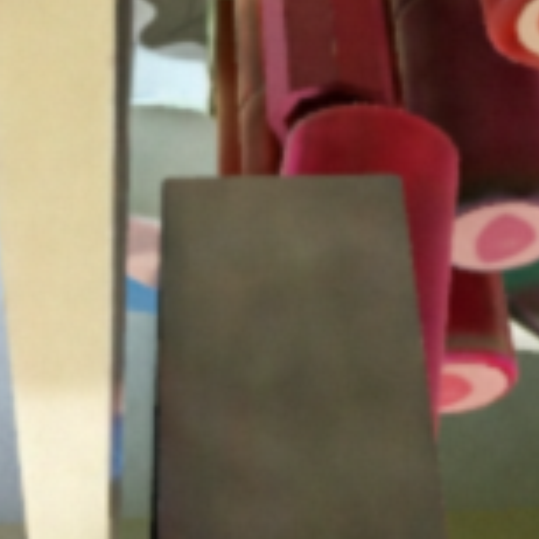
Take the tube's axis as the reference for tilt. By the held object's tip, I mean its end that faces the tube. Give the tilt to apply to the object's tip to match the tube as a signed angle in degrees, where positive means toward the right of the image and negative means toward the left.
-12°

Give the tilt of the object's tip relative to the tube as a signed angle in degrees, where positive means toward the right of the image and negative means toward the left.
+12°

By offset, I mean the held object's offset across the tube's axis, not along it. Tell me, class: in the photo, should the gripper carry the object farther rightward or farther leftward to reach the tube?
It should carry it farther leftward.

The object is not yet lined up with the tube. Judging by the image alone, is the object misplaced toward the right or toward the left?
Toward the right

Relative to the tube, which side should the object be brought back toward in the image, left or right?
Left
